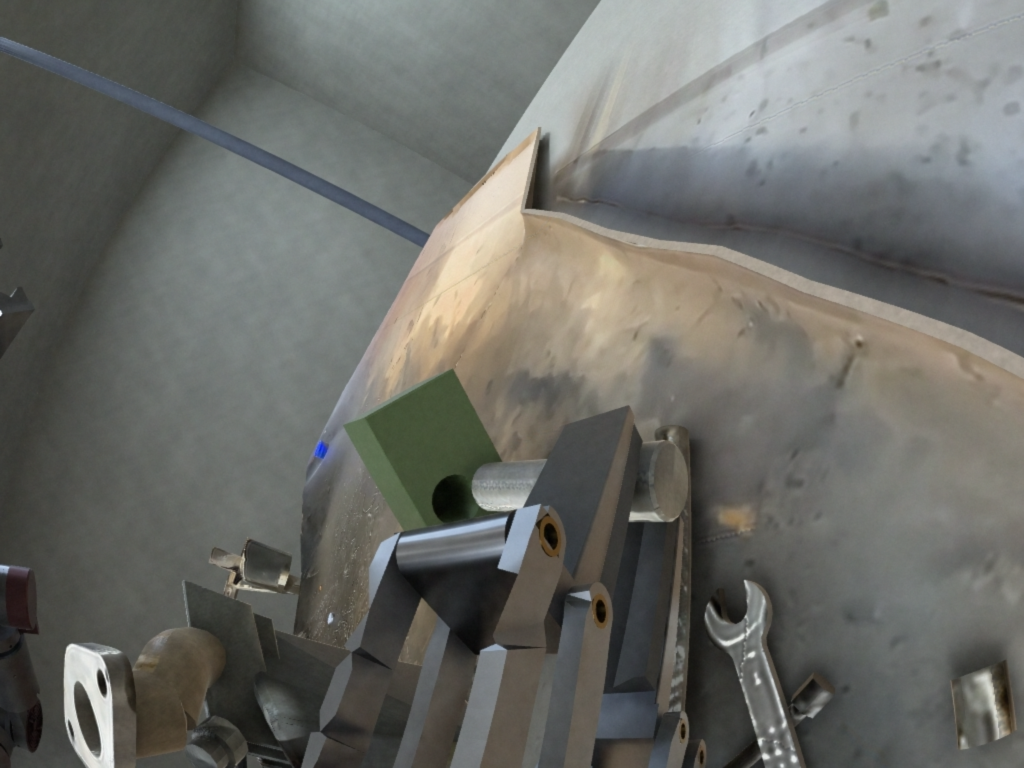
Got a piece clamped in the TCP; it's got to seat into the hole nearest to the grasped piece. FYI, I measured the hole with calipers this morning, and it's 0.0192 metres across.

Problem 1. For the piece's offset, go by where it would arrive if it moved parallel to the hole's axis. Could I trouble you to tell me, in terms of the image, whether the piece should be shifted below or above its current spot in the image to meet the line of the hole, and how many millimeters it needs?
Below, 6.6 mm

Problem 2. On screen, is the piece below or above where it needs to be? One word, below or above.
above

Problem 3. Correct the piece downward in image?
Yes

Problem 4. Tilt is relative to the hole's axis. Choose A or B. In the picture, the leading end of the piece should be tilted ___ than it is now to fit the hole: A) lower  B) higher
B

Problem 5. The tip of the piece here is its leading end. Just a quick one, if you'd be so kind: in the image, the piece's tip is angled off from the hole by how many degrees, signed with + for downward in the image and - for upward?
+5°

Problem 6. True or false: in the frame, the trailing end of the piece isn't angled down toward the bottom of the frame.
True

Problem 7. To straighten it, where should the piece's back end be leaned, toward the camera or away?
It should be leaned toward the camera.

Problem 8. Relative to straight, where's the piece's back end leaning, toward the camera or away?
It's leaning away from the camera.

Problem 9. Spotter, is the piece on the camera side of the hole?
No

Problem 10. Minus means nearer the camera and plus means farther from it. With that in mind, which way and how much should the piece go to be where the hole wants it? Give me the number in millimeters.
-10.8 mm

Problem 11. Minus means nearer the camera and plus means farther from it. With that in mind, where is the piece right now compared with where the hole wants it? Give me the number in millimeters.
+10.8 mm
